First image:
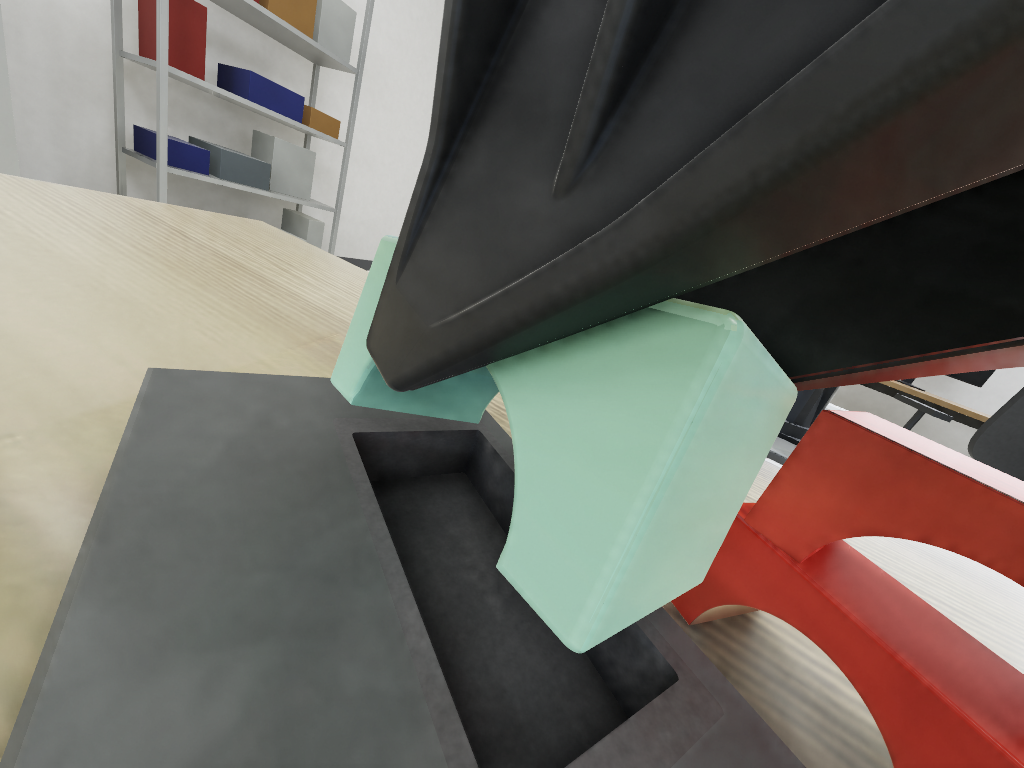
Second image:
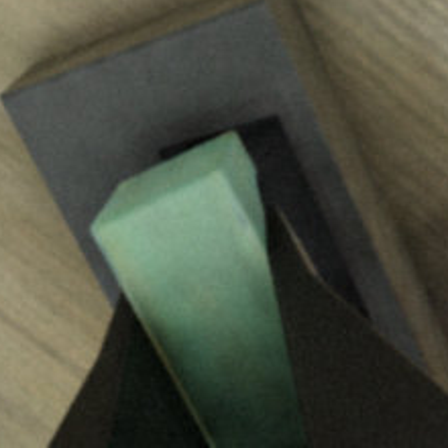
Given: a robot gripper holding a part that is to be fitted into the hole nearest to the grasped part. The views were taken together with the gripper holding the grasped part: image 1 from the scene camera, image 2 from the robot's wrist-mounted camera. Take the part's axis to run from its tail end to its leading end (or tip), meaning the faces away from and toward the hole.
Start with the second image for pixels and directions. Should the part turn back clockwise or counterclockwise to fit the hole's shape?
clockwise
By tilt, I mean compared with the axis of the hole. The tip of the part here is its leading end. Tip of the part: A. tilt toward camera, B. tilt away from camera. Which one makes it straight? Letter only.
A
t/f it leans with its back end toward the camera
true
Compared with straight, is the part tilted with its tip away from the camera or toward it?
It's tilted with its tip away from the camera.
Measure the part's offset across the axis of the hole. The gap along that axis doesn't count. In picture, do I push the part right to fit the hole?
Yes
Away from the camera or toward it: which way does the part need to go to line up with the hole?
toward
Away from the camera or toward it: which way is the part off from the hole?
away
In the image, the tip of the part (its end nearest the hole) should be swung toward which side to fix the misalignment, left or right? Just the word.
right
